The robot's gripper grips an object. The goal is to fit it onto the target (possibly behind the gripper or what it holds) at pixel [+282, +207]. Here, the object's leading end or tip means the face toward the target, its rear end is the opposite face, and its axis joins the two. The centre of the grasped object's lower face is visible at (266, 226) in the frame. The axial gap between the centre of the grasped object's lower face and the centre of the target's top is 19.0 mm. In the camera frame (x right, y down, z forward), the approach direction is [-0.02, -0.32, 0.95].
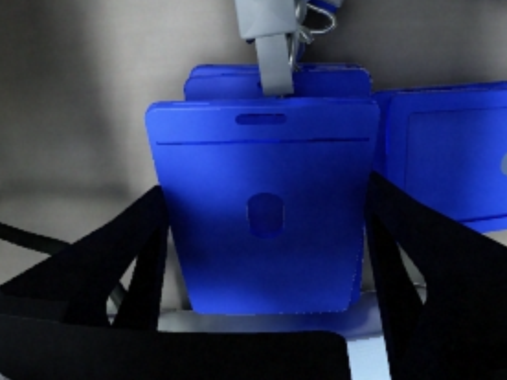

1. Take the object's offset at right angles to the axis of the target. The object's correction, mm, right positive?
6.2 mm
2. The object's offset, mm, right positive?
-6.2 mm
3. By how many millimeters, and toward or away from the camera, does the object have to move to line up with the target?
3.1 mm away from the camera.
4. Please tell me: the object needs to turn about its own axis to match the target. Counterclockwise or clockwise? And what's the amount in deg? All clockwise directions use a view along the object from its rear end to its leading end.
Counterclockwise, 1 degree
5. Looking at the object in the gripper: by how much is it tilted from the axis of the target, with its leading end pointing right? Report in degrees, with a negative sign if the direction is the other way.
+1
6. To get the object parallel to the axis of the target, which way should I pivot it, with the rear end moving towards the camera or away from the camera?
Towards
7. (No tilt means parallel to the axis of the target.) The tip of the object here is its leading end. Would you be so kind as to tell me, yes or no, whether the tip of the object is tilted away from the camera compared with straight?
No
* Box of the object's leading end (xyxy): [144, 95, 379, 306]
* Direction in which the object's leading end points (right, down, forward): [-0.01, -0.58, 0.82]
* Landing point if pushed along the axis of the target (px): (266, 201)
